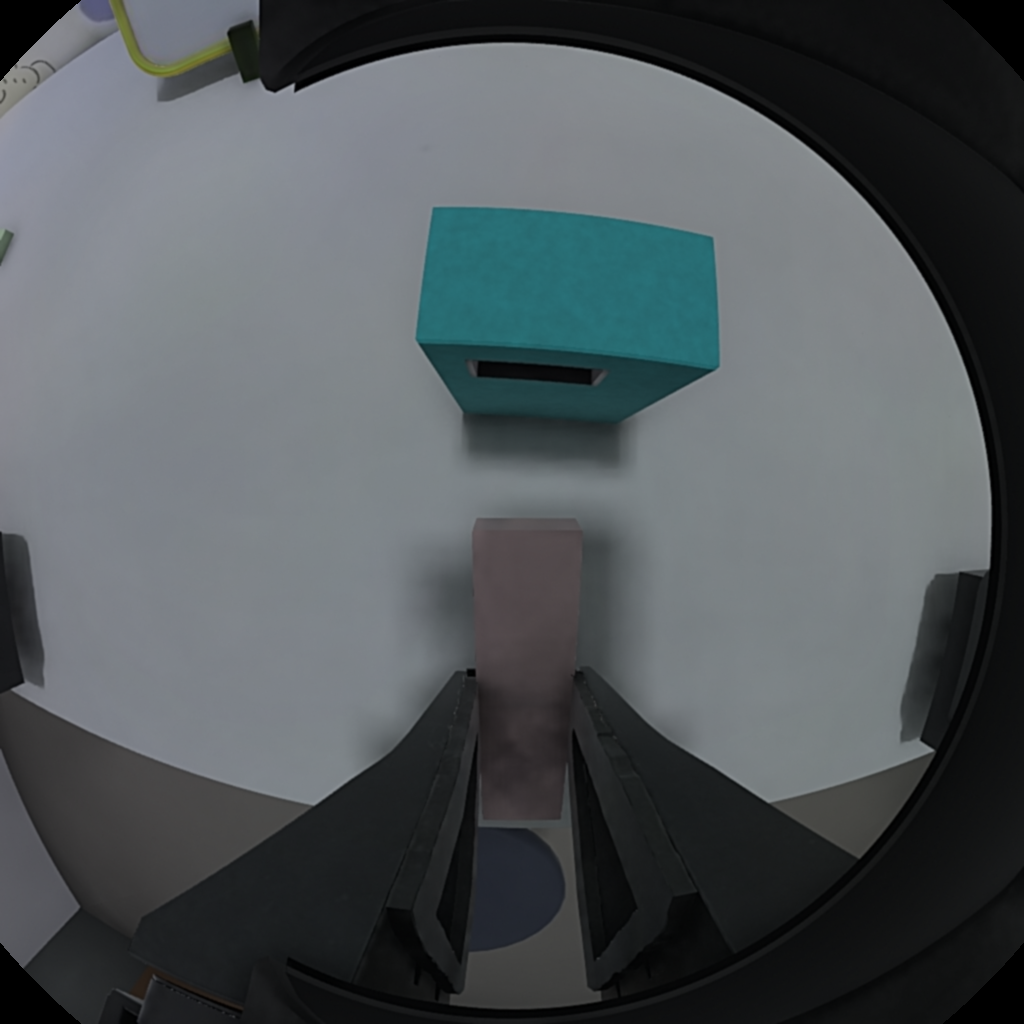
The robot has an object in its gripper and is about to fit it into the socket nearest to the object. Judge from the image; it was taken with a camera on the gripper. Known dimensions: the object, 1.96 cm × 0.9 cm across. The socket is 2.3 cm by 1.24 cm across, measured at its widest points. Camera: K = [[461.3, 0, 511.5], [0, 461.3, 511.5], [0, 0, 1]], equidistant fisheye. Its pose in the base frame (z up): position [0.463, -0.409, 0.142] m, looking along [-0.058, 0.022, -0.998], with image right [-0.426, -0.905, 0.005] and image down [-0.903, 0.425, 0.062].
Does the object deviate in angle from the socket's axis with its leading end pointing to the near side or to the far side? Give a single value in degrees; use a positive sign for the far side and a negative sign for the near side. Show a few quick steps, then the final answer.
If it were straight, the object would be seen about 95° from end-on
It's seen about 104° from end-on
Its rear end leans 104 - 95 = 9° to the far side, so its leading end points to the near side
So: -9
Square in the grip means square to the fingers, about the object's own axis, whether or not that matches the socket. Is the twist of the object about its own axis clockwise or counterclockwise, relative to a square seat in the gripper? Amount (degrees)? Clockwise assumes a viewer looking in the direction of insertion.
1° counterclockwise
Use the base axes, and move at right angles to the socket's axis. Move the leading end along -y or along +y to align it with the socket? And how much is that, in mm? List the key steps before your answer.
Move right ≈ -0.1 mm, along [-0.48, -0.88, 0.04]
Move to the far side ≈ -0.7 mm, along [-0.02, -0.04, -1.00]
y: -0.1 × -0.88 + -0.7 × -0.04 = 0.1 mm
So: 0.1 mm +y
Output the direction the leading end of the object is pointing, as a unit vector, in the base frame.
[0.89, -0.42, 0.16]
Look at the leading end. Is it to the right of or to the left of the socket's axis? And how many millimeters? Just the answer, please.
0.1 mm right
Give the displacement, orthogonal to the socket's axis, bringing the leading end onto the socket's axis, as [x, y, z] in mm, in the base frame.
[0.1, 0.1, 0.7]
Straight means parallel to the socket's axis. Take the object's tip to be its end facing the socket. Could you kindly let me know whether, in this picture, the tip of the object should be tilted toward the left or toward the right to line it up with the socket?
The tip should be tilted toward the right.
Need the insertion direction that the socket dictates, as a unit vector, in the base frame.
[0.88, -0.48, 0.00]
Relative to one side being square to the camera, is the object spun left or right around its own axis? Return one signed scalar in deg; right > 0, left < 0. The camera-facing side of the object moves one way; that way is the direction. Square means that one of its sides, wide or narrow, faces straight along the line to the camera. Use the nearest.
2
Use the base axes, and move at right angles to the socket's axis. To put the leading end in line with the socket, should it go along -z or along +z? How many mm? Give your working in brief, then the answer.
Move right ≈ -0.1 mm, along [-0.48, -0.88, 0.04]
Move to the far side ≈ -0.7 mm, along [-0.02, -0.04, -1.00]
z: -0.1 × 0.04 + -0.7 × -1.0 = 0.7 mm
So: 0.7 mm +z
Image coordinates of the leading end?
[527, 523]
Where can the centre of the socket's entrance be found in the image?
[536, 372]
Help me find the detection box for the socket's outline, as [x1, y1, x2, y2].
[471, 360, 603, 385]
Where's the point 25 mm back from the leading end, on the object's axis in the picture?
[525, 643]
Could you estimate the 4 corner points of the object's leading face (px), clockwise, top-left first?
[476, 517], [576, 518], [582, 530], [471, 529]
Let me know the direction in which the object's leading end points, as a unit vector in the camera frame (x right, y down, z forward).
[0.00, -0.98, -0.22]
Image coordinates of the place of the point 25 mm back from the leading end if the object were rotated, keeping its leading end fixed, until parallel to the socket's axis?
[518, 651]
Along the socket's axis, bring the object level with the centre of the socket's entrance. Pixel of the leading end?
[536, 373]
